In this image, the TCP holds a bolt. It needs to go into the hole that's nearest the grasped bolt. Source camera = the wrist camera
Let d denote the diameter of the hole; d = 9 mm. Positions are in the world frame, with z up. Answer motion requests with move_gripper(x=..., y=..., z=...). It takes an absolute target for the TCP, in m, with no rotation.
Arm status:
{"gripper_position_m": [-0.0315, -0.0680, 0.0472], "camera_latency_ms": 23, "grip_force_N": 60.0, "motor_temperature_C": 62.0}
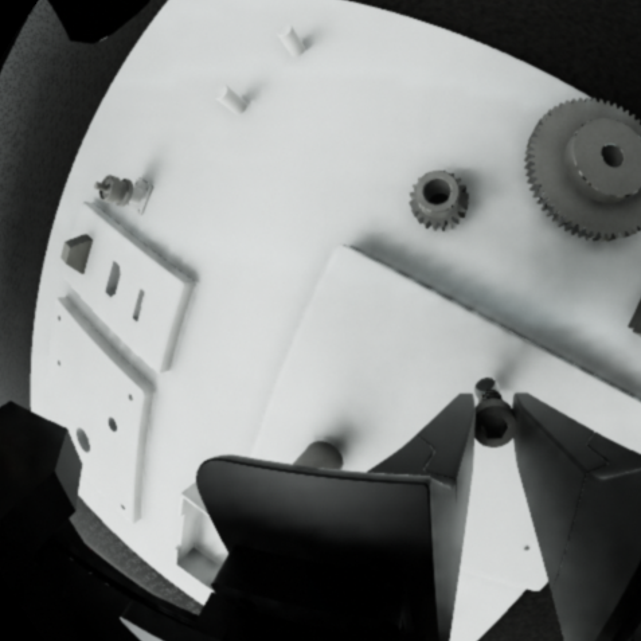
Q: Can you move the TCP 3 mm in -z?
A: move_gripper(x=-0.0315, y=-0.0680, z=0.0442)
